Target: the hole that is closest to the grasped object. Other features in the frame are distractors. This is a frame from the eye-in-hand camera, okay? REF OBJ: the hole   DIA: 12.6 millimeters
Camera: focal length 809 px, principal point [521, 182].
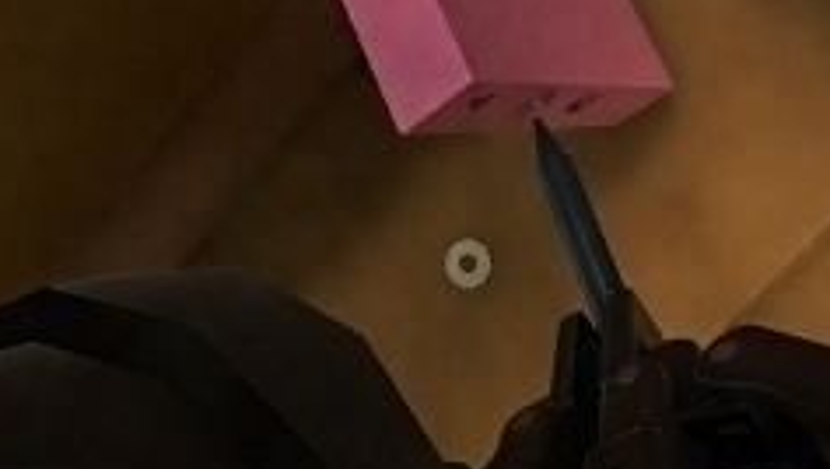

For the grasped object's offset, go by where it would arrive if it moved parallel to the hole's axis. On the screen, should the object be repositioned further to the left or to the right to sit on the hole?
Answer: It should be repositioned further to the right.

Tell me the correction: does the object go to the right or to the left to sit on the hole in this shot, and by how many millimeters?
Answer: To the right, 1.7 millimeters

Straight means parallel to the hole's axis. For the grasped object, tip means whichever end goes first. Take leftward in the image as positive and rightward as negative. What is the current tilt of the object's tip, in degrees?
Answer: -3.0°

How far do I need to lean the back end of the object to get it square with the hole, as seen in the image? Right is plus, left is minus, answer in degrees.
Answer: 3.0°

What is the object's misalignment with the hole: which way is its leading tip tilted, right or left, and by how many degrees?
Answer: Right, 3.0 degrees

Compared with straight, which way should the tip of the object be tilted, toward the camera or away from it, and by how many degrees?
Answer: Toward the camera, 13.0°

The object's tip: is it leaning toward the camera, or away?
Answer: away
